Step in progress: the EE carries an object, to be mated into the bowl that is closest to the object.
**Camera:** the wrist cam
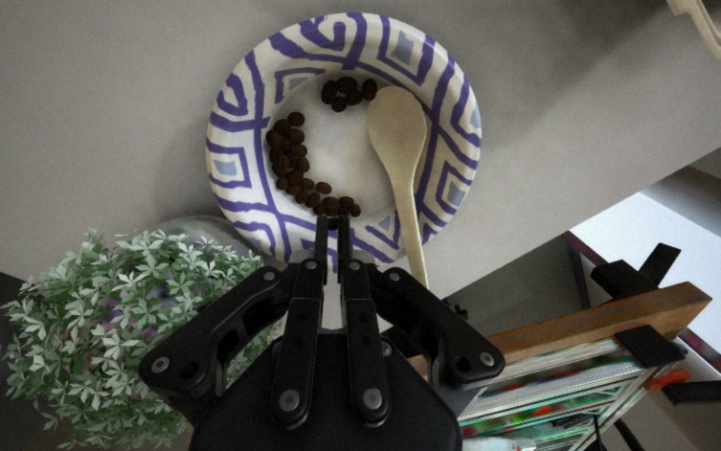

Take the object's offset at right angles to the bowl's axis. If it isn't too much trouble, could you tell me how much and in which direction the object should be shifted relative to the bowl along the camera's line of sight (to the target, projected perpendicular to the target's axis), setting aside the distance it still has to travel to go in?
24.3 mm toward the camera
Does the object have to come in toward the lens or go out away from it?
in
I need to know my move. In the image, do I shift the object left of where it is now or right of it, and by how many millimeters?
Right of it, 14.5 mm
